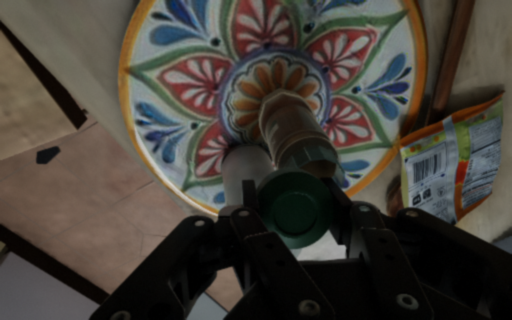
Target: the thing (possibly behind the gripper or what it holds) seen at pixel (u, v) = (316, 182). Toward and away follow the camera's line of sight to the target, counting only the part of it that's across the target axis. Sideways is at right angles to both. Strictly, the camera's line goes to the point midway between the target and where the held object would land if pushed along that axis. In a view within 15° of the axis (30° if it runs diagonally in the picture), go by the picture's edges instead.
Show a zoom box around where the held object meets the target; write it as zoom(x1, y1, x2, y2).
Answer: zoom(190, 110, 380, 300)
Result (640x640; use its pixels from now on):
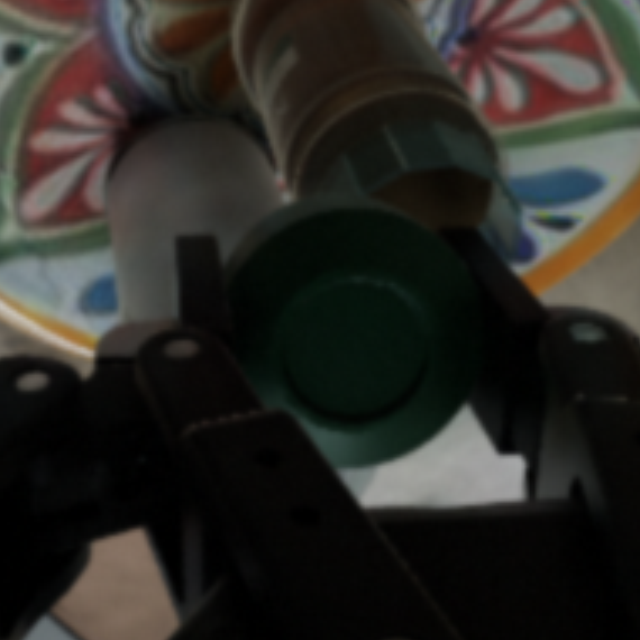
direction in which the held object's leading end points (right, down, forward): [-0.06, -0.17, 0.98]
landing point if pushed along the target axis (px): (321, 272)
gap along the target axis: 10.4 mm
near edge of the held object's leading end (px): (284, 205)
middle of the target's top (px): (427, 244)
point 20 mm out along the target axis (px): (465, 321)
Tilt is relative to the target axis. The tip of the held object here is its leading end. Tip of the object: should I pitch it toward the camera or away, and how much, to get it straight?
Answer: Toward, 22°
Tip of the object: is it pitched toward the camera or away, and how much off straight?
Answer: Away, 22°
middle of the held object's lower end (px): (334, 311)
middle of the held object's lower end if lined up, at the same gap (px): (446, 282)
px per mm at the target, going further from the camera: 4.4
